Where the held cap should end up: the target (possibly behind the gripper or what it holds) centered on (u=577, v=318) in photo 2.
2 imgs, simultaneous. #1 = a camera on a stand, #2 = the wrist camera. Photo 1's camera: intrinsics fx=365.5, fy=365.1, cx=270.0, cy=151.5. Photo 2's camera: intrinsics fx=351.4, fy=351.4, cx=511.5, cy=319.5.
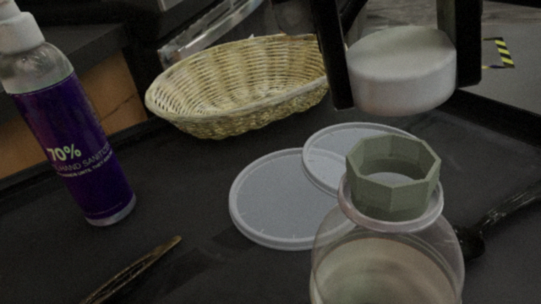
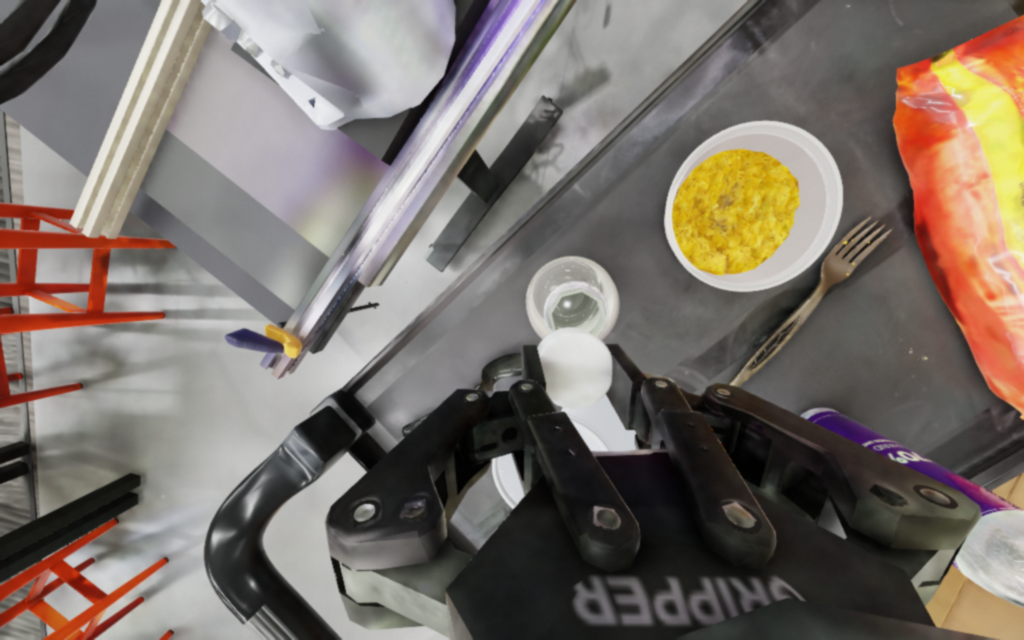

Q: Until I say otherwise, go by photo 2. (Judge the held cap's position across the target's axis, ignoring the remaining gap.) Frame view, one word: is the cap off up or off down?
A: down
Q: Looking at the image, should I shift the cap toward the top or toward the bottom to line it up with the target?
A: Shift it toward the top of the image.
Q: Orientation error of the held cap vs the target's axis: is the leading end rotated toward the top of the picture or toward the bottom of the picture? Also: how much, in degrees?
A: Down, 4.8°
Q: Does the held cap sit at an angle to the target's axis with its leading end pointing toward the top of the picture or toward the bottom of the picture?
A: Down
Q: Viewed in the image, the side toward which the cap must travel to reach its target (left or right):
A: Right
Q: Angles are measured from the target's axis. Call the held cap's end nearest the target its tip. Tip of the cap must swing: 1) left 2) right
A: 2
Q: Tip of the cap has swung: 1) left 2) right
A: 1
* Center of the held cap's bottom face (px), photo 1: (399,86)
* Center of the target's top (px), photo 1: (392,157)
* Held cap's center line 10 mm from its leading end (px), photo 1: (397,60)
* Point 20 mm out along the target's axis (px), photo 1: (396,103)
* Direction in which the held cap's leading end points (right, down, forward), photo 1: [0.26, 0.73, 0.63]
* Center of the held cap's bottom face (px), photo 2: (569,363)
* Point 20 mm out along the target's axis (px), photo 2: (580,325)
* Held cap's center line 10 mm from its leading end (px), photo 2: (573,368)
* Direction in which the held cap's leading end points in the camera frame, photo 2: [-0.01, -0.08, 1.00]
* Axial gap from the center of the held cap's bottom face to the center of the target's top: 15.2 mm
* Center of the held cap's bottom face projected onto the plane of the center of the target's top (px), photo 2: (568,355)
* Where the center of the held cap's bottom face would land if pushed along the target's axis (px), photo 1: (396,124)
